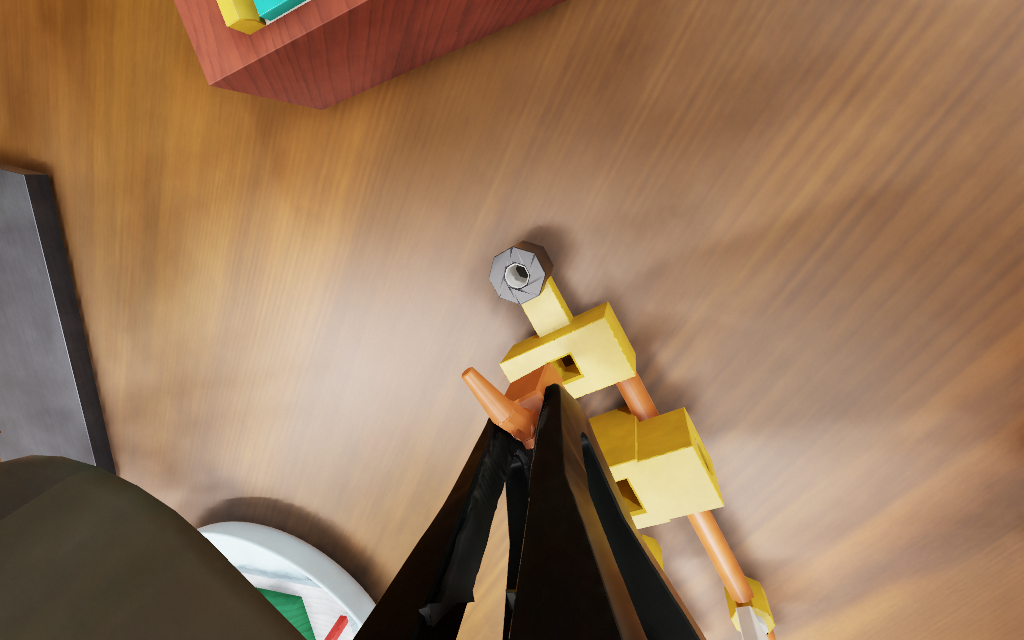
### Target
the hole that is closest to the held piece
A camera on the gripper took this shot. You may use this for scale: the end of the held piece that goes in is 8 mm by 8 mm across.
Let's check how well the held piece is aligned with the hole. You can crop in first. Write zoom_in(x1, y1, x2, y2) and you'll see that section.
zoom_in(500, 310, 620, 430)
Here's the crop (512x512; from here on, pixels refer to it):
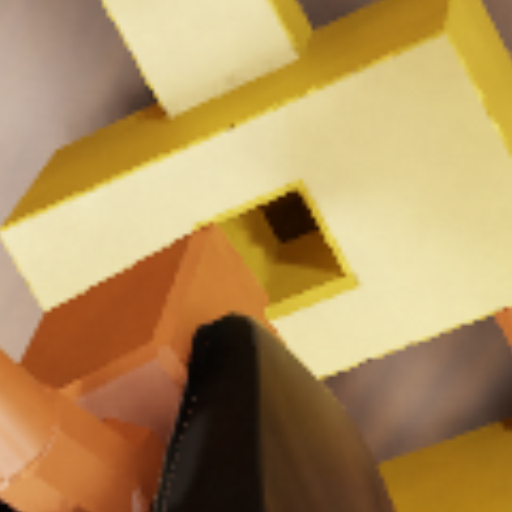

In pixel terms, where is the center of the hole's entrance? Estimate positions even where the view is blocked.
[275, 255]

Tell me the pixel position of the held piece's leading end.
[206, 264]

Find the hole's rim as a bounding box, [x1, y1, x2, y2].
[200, 186, 352, 322]

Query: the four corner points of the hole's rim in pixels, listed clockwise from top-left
[200, 228], [298, 186], [352, 282], [252, 322]

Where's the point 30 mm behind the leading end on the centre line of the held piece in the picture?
[131, 481]

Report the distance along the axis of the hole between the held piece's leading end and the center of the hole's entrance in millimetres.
11.4 mm

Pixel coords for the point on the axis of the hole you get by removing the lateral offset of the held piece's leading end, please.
[253, 315]

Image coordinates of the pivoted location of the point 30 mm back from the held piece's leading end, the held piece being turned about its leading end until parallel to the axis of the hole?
[119, 463]

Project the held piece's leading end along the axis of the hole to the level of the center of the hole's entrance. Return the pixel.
[231, 208]

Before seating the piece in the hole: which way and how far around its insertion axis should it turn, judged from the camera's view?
clockwise 5°

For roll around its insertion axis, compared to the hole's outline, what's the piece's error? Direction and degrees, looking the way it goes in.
Counterclockwise 5°

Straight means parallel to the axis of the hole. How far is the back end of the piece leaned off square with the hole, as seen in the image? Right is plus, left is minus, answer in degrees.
2°

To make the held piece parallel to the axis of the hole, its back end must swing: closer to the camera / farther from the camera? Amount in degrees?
closer, 2°

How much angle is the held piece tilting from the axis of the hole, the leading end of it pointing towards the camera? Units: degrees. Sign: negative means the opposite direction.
2

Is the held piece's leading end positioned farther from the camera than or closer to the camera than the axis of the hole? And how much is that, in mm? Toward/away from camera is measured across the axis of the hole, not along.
closer, 2.6 mm

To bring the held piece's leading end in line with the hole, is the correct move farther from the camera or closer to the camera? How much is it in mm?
farther, 2.6 mm
